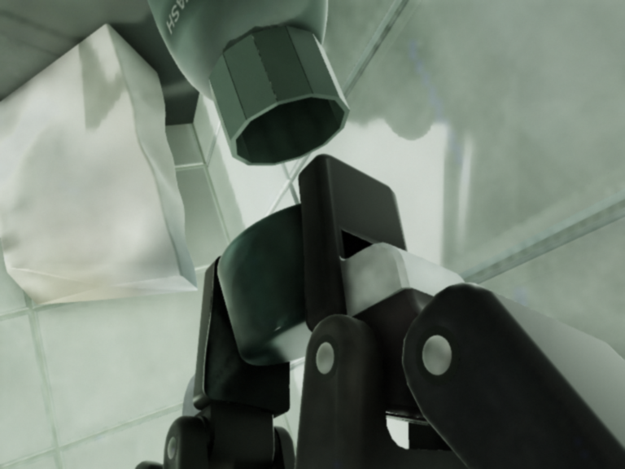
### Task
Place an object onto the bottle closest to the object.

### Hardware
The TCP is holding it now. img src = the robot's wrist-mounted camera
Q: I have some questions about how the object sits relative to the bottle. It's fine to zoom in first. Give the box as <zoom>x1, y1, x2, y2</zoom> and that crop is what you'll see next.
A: <zoom>100, 20, 420, 340</zoom>
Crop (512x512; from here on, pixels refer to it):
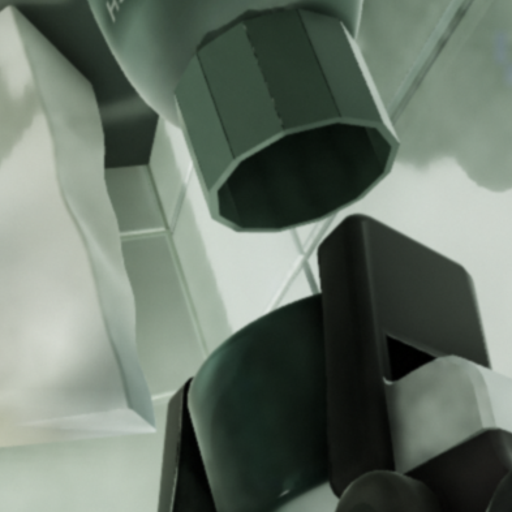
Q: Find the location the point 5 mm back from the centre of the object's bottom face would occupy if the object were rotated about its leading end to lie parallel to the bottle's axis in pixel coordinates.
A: (317, 383)
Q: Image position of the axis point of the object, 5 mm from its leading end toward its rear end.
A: (316, 381)
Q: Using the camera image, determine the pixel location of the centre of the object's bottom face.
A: (305, 352)
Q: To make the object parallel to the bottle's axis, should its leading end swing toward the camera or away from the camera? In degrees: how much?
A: Toward, 8 degrees
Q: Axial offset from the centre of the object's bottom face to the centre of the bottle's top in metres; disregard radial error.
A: 0.0286 m
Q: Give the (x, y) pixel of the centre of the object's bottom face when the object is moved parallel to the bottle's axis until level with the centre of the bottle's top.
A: (247, 188)
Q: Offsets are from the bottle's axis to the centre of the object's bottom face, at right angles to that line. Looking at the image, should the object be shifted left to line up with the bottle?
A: No
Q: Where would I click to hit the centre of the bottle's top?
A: (304, 182)
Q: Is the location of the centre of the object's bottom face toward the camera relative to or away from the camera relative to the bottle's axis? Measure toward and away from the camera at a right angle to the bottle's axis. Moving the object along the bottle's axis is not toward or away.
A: Toward
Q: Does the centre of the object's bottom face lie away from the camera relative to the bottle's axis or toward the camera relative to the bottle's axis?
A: Toward
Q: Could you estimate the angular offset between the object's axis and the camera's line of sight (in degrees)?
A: 66 degrees
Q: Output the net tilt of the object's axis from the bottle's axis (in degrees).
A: 8 degrees
